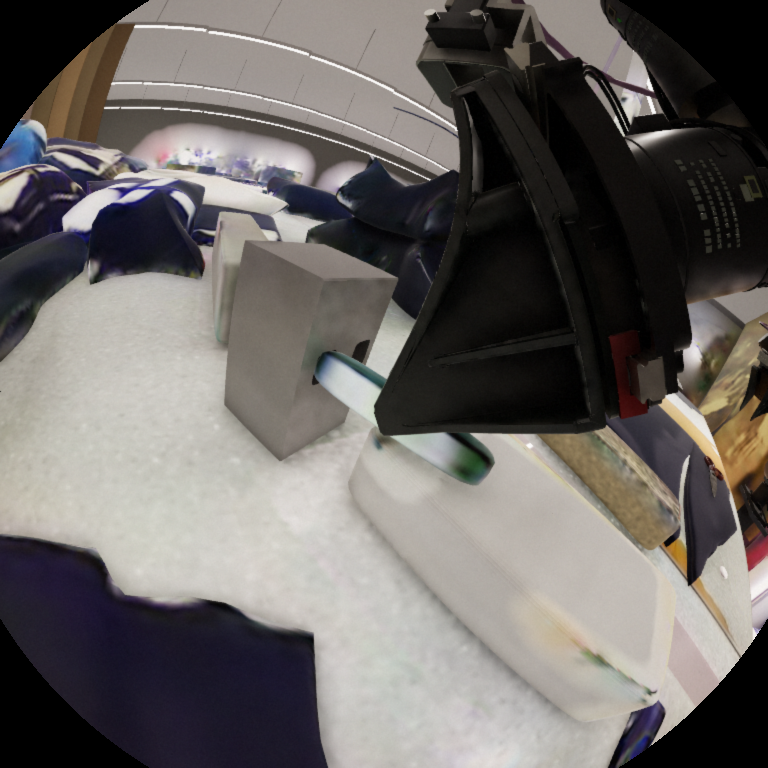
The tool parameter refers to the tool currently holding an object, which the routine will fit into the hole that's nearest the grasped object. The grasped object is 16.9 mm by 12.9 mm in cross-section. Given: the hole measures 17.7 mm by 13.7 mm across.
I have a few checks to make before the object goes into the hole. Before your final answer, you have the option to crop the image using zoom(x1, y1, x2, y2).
zoom(260, 310, 390, 440)
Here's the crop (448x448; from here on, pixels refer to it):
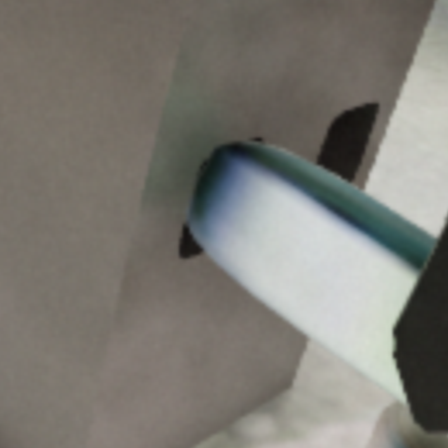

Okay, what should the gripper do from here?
Turn the object 15.9° counterclockwise, as seen from its tail end. Shift the object 1.6 mm down in the image and 8.2 mm away from the camera. Then guide it straight in.

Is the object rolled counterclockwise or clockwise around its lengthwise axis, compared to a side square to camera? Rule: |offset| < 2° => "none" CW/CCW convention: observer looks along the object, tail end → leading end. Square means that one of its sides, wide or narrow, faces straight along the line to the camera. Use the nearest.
Counterclockwise
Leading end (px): (210, 175)
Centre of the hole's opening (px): (221, 198)
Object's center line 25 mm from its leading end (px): (361, 279)
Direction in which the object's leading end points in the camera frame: [-0.80, -0.53, 0.29]
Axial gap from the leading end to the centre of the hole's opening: 1.3 mm
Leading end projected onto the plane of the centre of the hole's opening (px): (203, 170)
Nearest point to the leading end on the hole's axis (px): (228, 203)
